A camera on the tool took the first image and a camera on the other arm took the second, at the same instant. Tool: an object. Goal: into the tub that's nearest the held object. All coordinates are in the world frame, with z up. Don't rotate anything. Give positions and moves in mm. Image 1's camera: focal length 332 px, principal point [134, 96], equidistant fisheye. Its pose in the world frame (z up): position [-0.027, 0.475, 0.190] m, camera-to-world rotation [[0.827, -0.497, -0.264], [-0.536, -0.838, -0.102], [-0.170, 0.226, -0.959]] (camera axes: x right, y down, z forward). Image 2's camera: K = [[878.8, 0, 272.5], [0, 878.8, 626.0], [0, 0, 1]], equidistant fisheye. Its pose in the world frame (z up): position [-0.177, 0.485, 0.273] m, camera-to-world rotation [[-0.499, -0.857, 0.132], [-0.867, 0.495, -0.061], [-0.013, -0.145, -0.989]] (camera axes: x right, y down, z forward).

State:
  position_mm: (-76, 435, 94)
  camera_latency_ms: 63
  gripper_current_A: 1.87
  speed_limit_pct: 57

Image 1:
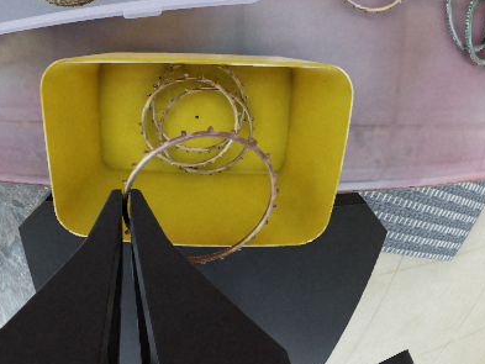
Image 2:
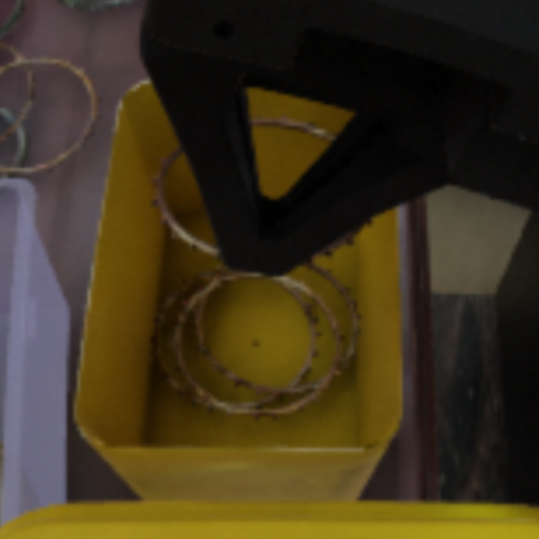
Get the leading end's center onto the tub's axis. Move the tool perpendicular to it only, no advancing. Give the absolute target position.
(-75, 441, 94)
